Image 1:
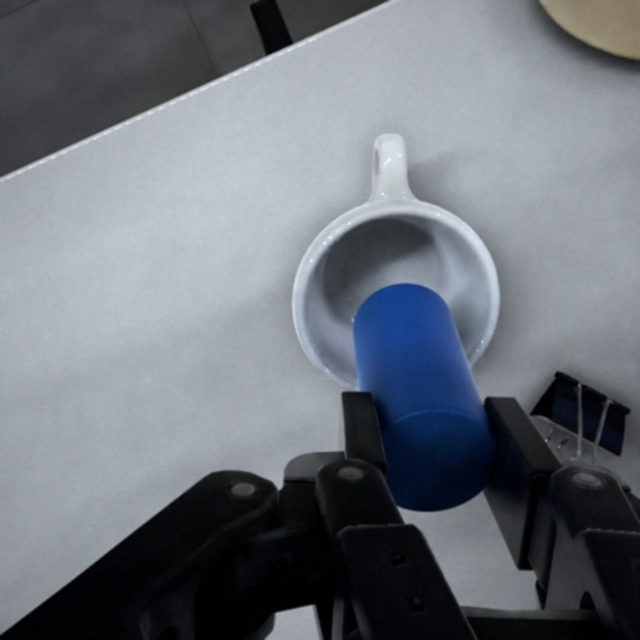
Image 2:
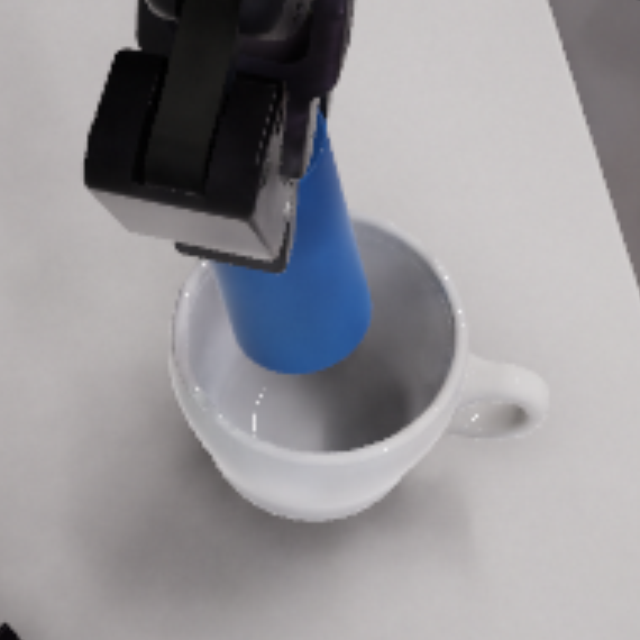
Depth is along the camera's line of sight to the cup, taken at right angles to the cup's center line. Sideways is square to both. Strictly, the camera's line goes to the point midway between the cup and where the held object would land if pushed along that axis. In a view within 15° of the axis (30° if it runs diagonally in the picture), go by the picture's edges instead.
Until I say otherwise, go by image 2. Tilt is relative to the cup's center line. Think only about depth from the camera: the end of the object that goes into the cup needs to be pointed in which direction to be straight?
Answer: Away from the camera

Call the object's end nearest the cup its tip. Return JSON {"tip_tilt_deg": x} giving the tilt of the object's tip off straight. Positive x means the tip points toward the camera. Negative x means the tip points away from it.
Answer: {"tip_tilt_deg": 3}

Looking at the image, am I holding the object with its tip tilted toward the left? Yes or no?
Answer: No

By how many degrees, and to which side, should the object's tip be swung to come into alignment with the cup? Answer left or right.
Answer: 11 degrees, left

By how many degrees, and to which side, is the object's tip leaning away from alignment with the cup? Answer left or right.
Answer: 11 degrees, right

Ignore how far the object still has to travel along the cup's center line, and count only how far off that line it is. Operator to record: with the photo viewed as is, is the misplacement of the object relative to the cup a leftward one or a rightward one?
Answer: Leftward

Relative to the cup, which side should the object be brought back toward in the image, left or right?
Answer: Right

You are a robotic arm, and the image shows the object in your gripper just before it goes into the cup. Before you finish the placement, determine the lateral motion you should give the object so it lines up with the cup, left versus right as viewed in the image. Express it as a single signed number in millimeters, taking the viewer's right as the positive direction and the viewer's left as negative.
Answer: +4 mm
